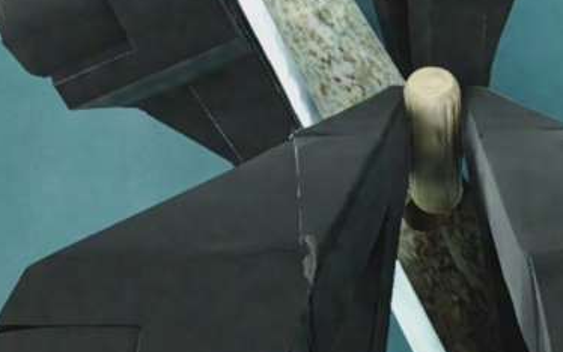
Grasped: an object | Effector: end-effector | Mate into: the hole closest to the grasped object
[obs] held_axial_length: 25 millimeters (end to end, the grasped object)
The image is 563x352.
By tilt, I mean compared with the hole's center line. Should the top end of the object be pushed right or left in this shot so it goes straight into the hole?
Left.

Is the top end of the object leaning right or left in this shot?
Right.

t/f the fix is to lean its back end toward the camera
true

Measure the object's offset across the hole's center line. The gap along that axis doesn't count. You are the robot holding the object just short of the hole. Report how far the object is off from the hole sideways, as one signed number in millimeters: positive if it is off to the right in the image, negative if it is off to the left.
+1.7 mm

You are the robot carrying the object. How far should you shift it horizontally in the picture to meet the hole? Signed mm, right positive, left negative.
-1.7 mm
